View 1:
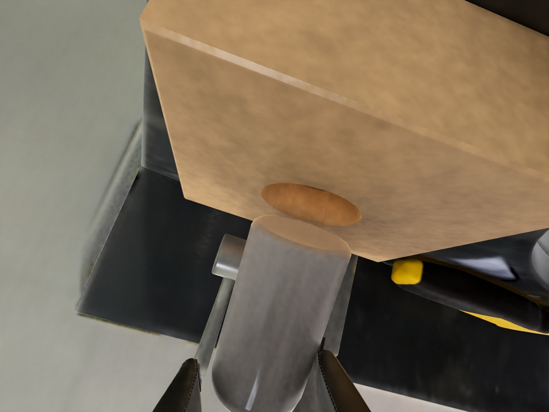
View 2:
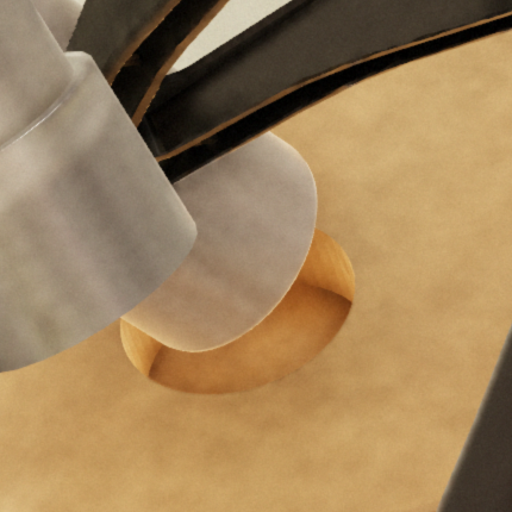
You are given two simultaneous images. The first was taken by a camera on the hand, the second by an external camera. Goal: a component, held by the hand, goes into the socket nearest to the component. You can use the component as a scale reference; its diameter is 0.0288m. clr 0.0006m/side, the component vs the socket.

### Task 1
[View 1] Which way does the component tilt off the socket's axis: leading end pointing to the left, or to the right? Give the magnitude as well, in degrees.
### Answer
3° right
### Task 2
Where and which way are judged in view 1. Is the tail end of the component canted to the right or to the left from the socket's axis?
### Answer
left
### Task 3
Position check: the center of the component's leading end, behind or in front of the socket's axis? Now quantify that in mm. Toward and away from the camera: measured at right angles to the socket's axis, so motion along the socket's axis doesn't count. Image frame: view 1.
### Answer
2 mm in front
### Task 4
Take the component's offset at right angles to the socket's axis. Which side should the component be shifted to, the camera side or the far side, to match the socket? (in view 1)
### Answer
The far side, 2 mm.
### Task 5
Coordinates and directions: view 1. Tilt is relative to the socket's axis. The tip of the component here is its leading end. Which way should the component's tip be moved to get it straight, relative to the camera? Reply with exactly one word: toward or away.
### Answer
away
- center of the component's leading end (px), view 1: (303, 231)
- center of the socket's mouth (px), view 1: (309, 206)
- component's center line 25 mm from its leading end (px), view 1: (278, 310)
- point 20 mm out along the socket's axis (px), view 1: (292, 273)
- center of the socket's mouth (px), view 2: (236, 304)
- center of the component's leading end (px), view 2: (235, 250)
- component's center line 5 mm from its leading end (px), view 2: (207, 232)
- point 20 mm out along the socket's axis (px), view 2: (195, 190)
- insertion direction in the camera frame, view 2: [0.28, 0.69, 0.67]
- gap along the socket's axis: 8 mm
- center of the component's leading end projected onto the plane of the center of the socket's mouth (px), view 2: (252, 297)
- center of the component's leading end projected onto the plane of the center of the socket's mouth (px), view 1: (310, 204)
